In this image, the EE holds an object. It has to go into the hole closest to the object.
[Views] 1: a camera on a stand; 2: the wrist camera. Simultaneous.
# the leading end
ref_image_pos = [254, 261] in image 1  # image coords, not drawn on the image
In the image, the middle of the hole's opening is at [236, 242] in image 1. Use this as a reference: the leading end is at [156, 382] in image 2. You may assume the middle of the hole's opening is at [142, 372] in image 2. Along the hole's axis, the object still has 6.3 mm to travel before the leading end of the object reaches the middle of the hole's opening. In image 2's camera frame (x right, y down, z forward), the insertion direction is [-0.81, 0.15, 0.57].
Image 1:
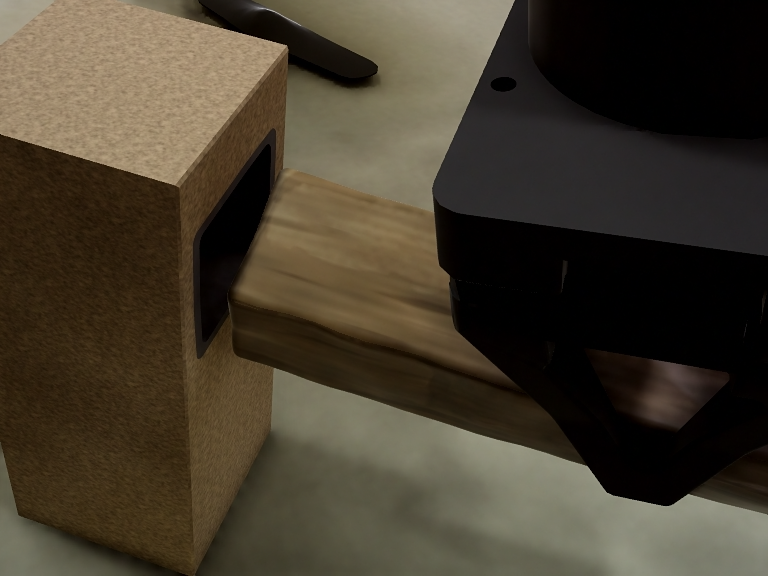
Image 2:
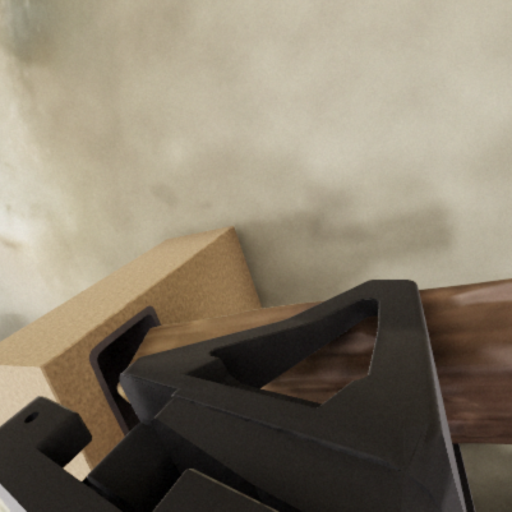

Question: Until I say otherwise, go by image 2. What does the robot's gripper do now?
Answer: Swing the object's rear end 5° down in the image, pivoting on its leading end. Turn it 18° clockwise, as seen from its rear end. Move the object 3 mm up in the image and 3 mm toward the camera. Then guide it straight in.
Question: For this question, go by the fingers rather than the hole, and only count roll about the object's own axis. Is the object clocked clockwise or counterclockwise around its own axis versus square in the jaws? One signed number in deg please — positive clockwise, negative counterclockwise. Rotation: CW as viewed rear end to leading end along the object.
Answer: -13
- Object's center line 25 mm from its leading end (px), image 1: [360, 294]
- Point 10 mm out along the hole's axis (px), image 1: [277, 254]
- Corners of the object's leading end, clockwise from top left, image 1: [281, 161], [281, 232], [228, 357], [222, 296]
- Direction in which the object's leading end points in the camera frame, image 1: [-0.95, -0.30, 0.06]
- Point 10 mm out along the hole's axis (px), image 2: [159, 373]
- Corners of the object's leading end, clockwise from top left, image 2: [148, 325], [192, 377], [166, 443], [112, 389]
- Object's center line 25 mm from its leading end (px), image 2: [205, 379]
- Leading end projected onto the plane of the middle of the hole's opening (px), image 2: [146, 382]
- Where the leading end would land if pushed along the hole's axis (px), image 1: [228, 253]
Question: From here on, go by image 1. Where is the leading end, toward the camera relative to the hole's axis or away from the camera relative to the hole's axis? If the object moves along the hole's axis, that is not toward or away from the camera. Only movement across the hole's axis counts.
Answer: Toward
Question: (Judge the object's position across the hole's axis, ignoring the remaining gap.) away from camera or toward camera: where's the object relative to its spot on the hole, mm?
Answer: toward camera, 3 mm
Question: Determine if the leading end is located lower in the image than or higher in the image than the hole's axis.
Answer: Lower
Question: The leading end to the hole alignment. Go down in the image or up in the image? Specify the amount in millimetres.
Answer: 3 mm up
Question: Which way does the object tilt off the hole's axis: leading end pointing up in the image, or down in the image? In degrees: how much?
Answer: 1° up
